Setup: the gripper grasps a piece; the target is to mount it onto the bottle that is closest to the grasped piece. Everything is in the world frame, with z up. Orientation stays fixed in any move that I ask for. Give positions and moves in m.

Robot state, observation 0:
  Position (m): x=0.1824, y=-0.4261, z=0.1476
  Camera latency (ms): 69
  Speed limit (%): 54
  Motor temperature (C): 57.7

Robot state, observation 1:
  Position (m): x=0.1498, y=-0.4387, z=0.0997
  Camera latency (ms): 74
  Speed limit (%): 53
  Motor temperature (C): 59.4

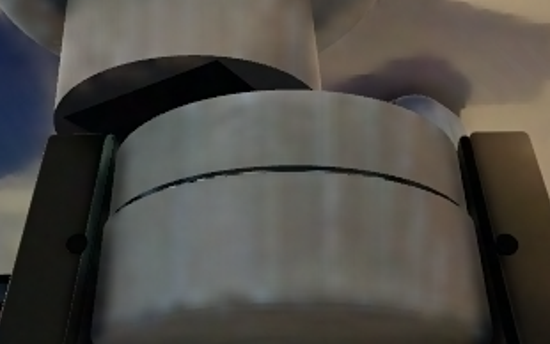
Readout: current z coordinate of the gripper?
0.0997
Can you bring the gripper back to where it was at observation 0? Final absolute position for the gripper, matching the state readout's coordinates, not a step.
x=0.1824, y=-0.4261, z=0.1476
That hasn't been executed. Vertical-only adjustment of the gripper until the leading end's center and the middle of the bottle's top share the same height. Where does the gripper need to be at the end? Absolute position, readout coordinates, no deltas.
x=0.1498, y=-0.4387, z=0.0938
